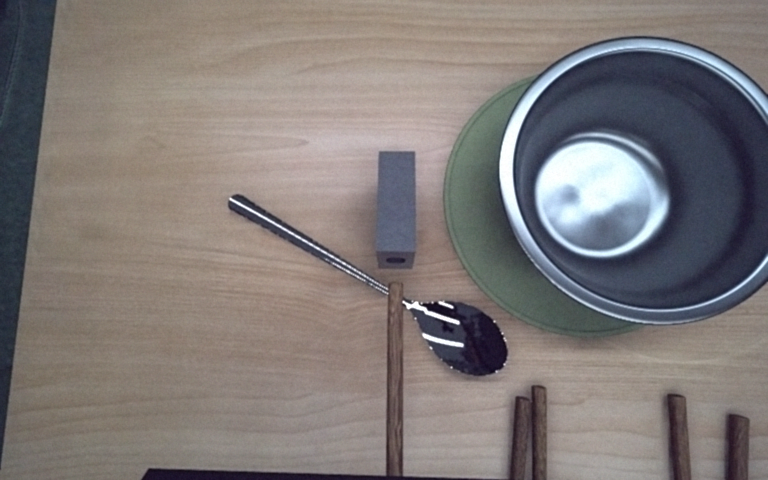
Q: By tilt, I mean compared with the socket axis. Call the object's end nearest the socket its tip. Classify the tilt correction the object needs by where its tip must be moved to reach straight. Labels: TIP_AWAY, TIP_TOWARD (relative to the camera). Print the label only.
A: TIP_TOWARD
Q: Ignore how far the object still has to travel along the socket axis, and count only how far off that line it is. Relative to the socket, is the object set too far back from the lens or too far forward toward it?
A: Too far back from the lens, 3.3 mm.
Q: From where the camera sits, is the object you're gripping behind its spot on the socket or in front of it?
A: Behind
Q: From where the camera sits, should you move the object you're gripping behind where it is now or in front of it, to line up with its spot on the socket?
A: In front
